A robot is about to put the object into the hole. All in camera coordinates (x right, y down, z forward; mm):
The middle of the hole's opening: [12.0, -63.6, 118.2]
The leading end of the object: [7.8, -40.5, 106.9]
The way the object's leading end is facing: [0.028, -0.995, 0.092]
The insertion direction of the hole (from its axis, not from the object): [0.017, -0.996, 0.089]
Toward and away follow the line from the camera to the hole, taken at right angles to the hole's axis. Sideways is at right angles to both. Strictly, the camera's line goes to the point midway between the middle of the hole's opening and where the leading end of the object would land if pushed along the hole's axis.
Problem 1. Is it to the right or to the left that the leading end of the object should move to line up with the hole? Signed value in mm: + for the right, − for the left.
3.1
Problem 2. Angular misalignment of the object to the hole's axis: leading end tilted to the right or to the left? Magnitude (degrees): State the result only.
Right, 1 degree
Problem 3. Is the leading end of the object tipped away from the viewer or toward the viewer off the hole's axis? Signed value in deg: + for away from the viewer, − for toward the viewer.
0
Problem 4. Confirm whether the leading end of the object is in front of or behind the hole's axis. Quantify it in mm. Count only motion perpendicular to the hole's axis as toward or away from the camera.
In front, 9.5 mm
